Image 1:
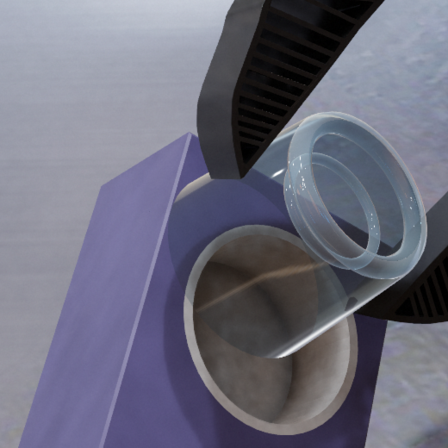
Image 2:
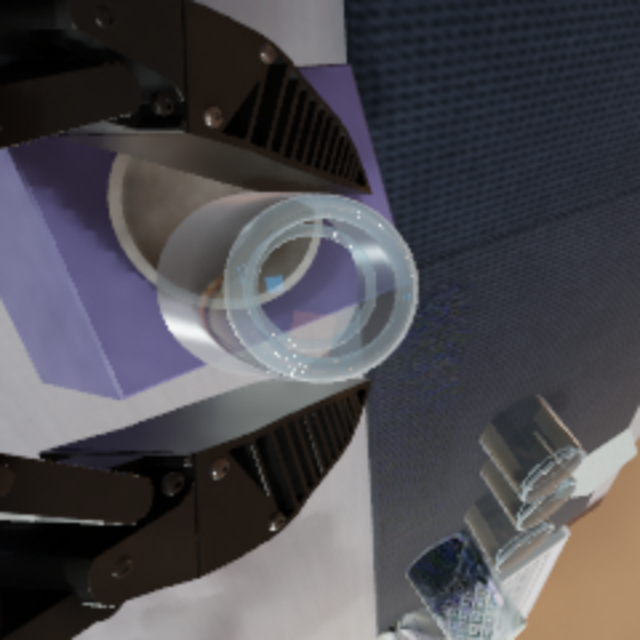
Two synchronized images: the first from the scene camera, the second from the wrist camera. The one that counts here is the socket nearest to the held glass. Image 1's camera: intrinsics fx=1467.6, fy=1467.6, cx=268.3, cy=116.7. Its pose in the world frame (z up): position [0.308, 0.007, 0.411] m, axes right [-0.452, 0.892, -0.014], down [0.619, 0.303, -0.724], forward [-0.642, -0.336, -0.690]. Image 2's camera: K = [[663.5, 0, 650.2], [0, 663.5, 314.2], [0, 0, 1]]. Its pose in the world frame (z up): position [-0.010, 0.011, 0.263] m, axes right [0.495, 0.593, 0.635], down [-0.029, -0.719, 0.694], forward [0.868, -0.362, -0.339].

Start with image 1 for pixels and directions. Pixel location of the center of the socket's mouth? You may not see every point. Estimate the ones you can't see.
[274, 327]

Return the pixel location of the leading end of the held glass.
[245, 265]

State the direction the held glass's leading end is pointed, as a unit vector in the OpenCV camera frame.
[-0.66, 0.47, 0.59]

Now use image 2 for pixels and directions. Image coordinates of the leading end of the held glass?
[267, 285]

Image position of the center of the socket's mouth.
[229, 208]

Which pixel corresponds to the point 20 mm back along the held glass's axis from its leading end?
[295, 287]

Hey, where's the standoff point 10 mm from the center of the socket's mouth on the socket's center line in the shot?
[249, 207]

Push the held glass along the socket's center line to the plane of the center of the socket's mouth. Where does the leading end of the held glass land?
[238, 284]

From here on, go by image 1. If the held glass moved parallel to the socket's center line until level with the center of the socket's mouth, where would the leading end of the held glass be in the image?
[215, 279]

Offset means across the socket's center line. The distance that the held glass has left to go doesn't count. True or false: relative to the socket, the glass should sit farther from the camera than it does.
True

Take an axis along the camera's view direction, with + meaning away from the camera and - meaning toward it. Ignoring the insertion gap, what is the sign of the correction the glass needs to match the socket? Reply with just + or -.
+

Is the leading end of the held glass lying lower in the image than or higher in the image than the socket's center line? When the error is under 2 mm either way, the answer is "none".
higher

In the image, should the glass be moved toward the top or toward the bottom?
Bottom

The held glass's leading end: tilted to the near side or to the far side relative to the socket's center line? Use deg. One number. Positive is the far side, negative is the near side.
-10.9

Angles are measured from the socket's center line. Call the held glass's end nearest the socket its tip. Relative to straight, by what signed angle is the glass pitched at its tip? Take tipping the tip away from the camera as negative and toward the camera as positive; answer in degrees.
+10.9°

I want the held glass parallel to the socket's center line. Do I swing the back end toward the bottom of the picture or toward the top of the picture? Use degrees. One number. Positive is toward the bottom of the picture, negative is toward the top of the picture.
5.9

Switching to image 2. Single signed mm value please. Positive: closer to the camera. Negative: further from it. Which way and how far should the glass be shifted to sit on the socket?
0.9

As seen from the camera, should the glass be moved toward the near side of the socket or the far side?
near

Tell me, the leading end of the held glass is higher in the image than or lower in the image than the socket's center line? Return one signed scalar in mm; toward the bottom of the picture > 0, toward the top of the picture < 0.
21.1
